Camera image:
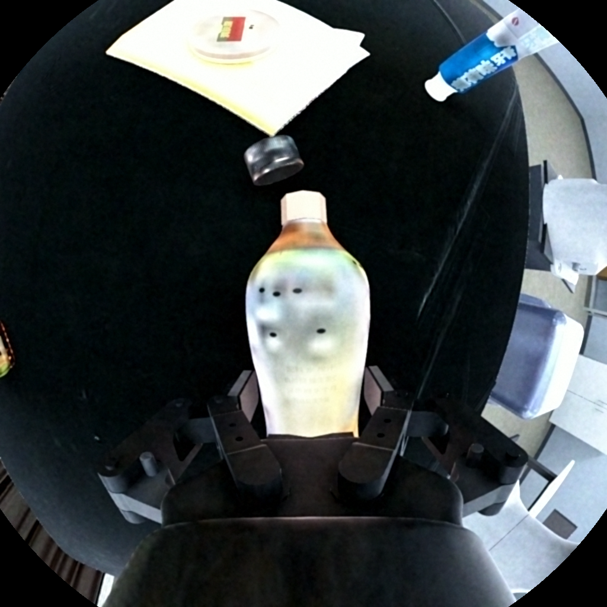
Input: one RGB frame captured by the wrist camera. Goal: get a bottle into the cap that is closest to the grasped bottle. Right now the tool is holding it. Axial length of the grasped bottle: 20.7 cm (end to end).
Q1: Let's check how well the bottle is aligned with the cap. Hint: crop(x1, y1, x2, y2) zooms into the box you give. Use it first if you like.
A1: crop(220, 90, 500, 370)
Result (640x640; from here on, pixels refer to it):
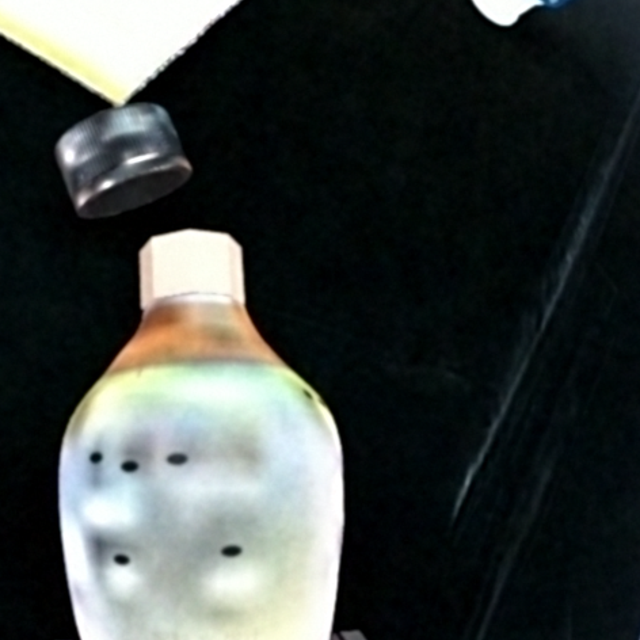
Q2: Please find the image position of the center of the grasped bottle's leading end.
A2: [190, 248]
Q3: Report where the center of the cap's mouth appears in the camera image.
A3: [134, 192]
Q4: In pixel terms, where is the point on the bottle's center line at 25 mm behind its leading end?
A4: [194, 343]
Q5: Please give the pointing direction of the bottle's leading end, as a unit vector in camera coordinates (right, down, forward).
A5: [-0.04, -1.00, -0.06]
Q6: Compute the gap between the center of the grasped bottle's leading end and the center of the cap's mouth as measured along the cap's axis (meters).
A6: 0.0191
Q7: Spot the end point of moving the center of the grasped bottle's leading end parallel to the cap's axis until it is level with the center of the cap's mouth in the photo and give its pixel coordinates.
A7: [163, 181]
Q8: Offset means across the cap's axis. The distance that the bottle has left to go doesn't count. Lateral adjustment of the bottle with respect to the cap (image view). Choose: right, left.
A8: Left
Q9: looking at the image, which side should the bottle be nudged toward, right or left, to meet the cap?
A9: left
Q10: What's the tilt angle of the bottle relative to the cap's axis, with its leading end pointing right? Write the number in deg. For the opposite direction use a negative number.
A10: 17
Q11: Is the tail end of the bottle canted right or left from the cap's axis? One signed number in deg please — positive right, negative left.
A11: -17
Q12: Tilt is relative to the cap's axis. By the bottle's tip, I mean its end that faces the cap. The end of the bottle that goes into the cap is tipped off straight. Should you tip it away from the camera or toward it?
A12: toward
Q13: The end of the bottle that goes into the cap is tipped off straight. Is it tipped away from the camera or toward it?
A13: away
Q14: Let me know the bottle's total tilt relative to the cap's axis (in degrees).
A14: 22
